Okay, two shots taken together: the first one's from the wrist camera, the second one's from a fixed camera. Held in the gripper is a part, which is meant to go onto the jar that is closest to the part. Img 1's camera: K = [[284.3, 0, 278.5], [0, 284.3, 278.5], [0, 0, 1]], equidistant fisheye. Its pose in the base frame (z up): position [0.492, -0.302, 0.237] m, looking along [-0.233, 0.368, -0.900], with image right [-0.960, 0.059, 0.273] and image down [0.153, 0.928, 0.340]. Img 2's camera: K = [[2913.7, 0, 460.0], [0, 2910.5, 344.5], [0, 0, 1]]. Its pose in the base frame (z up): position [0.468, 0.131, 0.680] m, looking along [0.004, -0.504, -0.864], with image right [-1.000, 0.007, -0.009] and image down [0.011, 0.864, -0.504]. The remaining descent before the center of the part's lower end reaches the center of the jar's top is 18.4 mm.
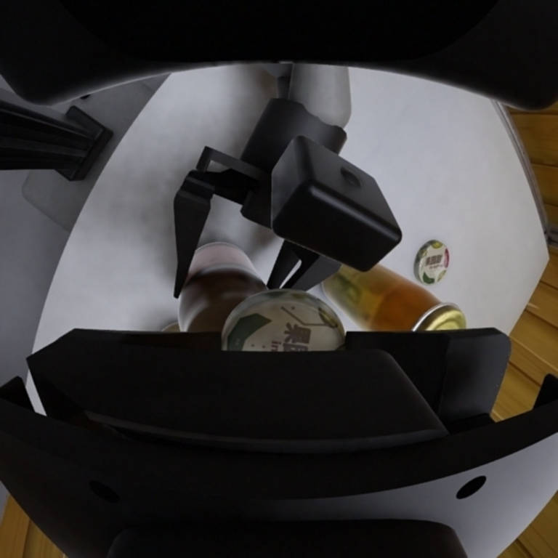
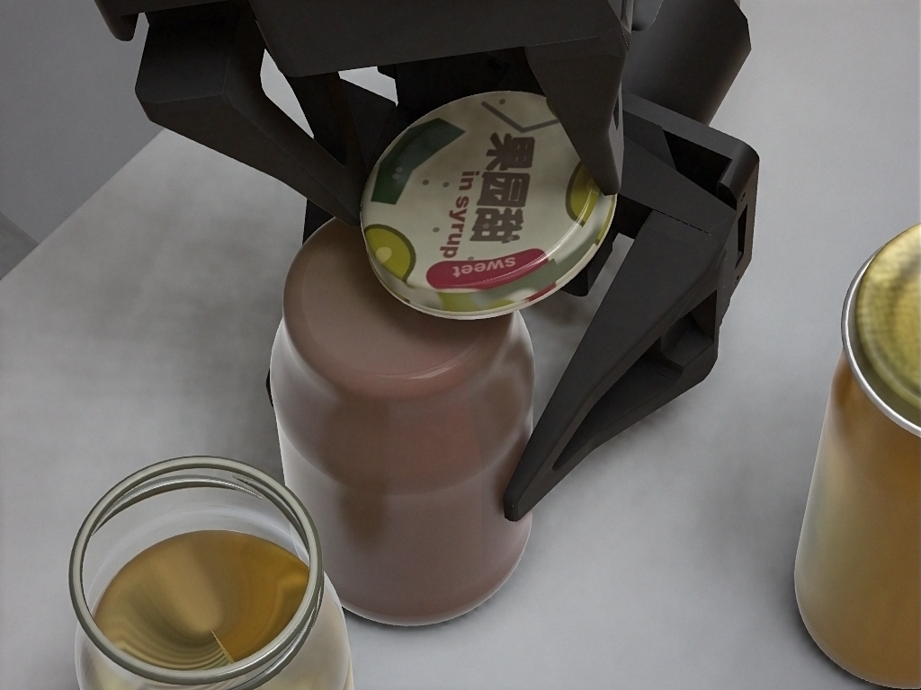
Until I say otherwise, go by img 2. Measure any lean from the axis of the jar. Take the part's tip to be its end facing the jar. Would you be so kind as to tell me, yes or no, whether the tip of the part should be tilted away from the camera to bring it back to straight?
Yes

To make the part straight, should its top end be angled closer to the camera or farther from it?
It should be angled closer to the camera.

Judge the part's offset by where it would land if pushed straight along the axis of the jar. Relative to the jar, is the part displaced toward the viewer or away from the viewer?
Away from the viewer

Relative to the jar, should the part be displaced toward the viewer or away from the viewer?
Toward the viewer

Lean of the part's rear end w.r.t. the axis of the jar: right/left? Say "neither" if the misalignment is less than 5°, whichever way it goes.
Left

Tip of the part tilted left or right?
Right
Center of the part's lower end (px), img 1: (283, 346)
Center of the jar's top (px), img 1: (235, 348)
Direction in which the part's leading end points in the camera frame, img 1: [0.01, -0.29, 0.96]
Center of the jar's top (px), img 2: (397, 289)
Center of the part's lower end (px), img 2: (491, 213)
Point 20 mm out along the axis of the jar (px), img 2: (395, 242)
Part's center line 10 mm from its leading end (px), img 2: (478, 186)
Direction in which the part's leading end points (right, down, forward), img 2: [0.29, 0.56, 0.78]
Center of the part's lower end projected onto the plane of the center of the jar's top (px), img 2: (491, 256)
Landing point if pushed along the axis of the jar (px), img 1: (273, 327)
